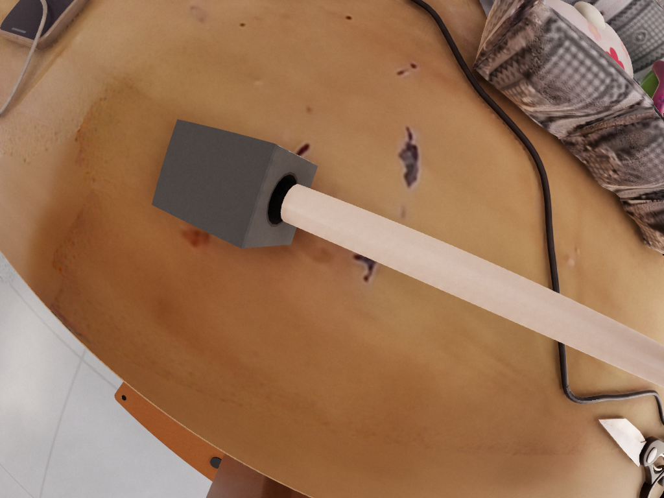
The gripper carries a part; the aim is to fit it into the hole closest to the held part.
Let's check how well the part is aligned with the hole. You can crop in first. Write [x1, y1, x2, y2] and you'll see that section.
[240, 130, 430, 320]
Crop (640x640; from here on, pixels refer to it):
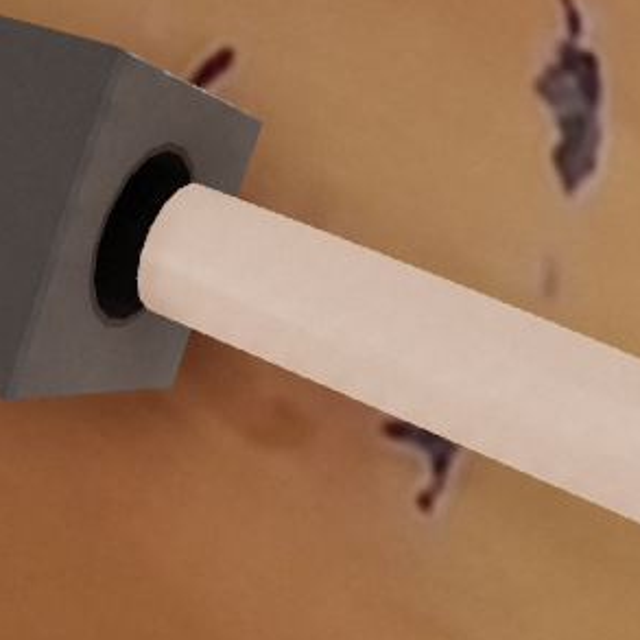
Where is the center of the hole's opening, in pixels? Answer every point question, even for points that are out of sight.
[145, 236]
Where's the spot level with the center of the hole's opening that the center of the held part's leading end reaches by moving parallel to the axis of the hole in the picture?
[146, 236]
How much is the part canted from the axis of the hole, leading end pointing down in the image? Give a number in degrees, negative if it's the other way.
0
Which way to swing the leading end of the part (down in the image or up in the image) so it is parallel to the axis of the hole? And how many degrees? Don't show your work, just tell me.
0°
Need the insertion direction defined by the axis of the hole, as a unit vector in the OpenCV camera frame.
[-0.89, -0.37, 0.27]
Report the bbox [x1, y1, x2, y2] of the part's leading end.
[137, 181, 208, 310]
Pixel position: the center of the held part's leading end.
[174, 246]
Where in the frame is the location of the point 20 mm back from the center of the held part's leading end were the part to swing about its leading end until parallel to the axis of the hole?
[403, 333]
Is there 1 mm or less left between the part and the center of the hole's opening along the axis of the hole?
no
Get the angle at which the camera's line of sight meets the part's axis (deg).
65
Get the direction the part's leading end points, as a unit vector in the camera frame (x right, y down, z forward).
[-0.89, -0.36, 0.28]
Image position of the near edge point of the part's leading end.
[145, 236]
